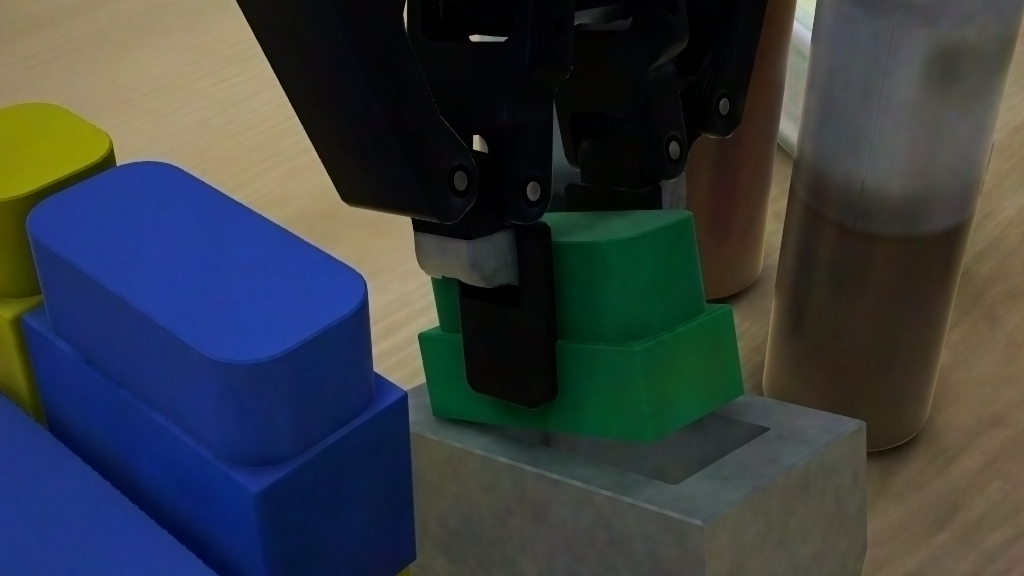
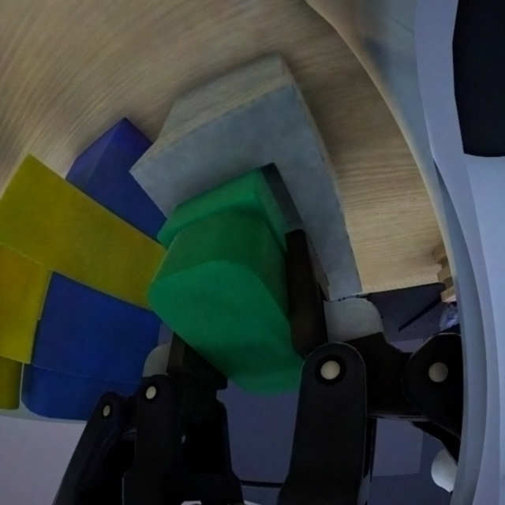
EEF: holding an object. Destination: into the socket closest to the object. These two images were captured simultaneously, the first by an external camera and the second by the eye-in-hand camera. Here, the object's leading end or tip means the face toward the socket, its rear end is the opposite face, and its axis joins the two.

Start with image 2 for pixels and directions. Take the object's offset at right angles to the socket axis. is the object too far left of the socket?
yes
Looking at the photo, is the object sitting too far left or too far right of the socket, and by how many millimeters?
Too far left, 4.0 mm
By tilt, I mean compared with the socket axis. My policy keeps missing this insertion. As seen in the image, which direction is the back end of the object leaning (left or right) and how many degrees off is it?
Left, 3 degrees
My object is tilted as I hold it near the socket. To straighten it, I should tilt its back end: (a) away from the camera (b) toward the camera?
a
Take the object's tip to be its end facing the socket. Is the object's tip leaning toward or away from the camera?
It's leaning away from the camera.
